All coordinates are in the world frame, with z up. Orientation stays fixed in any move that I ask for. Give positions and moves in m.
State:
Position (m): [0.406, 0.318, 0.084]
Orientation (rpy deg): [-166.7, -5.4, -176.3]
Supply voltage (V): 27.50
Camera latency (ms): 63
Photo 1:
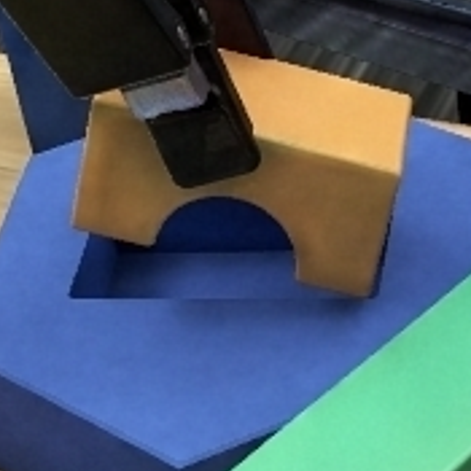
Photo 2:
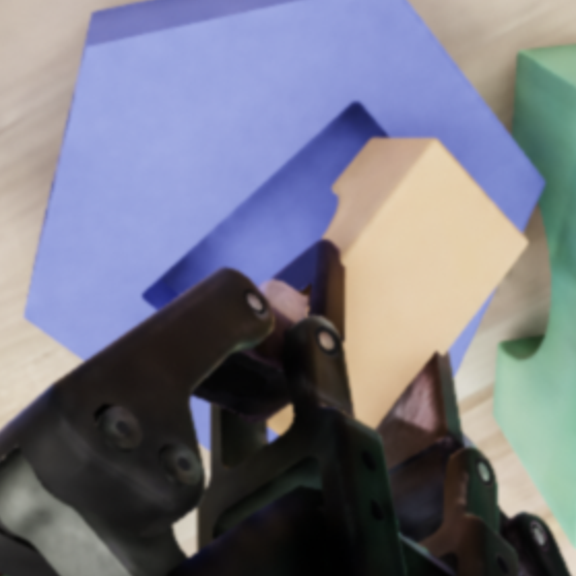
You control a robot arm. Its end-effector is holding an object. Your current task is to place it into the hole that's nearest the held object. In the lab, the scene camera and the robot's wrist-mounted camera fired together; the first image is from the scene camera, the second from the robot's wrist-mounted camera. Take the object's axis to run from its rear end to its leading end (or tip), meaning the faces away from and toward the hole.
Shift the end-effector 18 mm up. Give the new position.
[0.406, 0.318, 0.102]
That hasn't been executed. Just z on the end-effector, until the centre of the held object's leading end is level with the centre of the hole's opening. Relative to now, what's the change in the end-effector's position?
[0.000, 0.000, -0.014]
